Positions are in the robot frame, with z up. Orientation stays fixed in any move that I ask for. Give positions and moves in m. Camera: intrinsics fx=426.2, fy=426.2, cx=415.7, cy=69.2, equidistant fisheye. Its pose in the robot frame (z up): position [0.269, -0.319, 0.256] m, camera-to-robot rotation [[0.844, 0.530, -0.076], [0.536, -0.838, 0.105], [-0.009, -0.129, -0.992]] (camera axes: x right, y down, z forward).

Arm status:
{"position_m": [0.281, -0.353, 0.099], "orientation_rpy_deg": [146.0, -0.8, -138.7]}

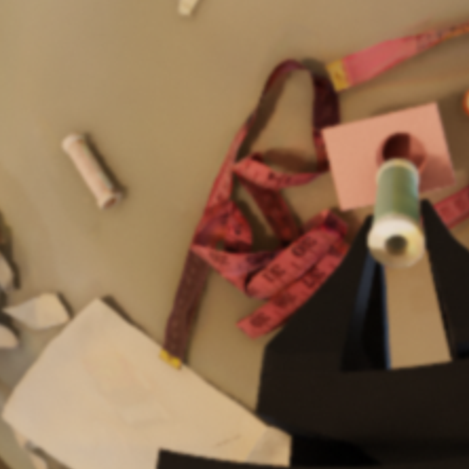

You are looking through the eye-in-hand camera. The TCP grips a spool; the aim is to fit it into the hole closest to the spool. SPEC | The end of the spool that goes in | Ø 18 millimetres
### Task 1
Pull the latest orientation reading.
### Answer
[146.0, -0.8, -138.7]

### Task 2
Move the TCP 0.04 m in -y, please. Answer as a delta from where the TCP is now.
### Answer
[0.000, -0.040, 0.000]

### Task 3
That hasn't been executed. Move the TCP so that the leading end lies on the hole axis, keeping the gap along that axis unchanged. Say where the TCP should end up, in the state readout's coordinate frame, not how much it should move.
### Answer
[0.278, -0.346, 0.099]
